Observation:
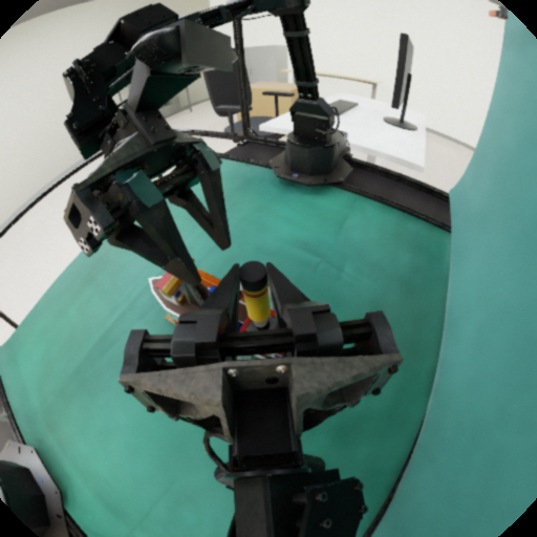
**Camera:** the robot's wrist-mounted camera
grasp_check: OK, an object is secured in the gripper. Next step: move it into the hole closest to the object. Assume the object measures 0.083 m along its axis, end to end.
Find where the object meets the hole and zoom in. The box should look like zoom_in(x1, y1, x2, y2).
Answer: zoom_in(190, 260, 300, 370)
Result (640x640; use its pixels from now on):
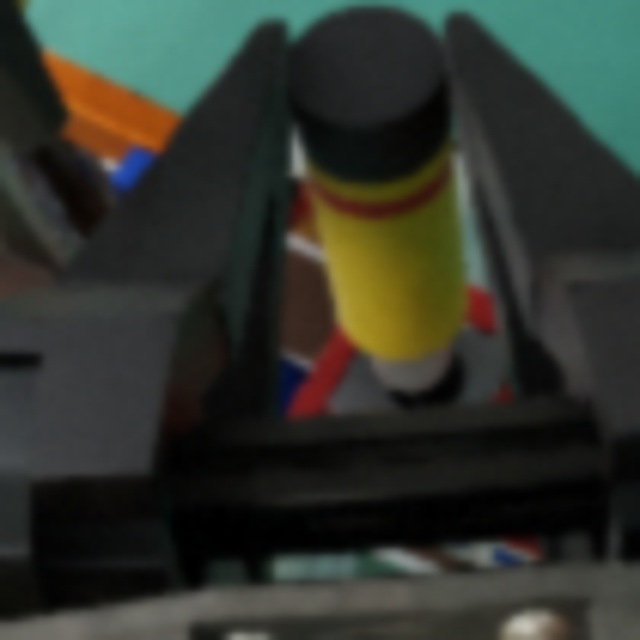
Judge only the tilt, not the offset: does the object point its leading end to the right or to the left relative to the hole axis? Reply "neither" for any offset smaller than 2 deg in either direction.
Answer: neither
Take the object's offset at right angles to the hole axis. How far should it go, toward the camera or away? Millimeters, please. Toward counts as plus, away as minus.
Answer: +2.3 mm
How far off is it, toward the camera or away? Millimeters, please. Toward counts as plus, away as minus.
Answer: -2.3 mm
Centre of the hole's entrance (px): (425, 377)
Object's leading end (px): (412, 364)
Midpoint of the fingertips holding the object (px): (369, 65)
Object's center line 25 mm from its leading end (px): (400, 292)
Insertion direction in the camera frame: [0.04, 0.63, 0.77]
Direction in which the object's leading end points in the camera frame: [0.05, 0.67, 0.74]
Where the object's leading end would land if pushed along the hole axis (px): (413, 367)
